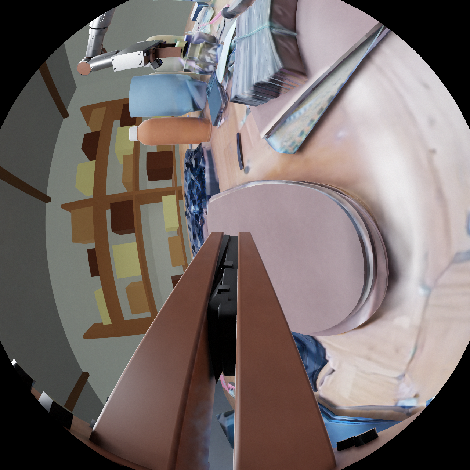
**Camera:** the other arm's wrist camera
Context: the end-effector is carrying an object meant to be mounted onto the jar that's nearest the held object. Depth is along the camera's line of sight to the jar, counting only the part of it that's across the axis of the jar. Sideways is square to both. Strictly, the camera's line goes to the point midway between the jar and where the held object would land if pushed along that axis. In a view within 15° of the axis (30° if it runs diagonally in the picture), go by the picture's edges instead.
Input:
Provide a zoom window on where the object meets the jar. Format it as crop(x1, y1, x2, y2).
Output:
crop(130, 0, 230, 100)
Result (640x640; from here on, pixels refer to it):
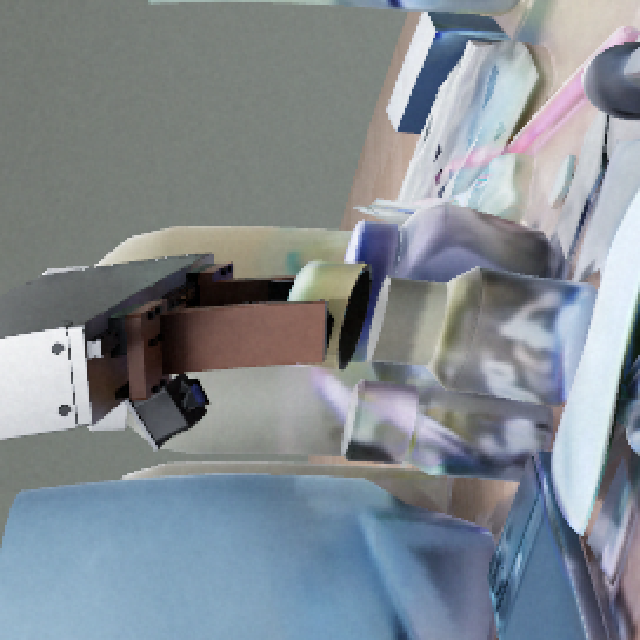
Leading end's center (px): (355, 316)
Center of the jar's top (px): (377, 318)
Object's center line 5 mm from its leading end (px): (342, 315)
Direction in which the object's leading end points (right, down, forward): [0.96, 0.11, 0.27]
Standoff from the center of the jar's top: 7 mm
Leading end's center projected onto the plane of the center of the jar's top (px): (374, 318)
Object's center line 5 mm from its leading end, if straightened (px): (342, 316)
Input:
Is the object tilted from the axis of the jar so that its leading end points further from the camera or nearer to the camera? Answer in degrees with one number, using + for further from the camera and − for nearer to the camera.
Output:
-15
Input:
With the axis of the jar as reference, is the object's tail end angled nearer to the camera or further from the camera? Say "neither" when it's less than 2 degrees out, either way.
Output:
Further
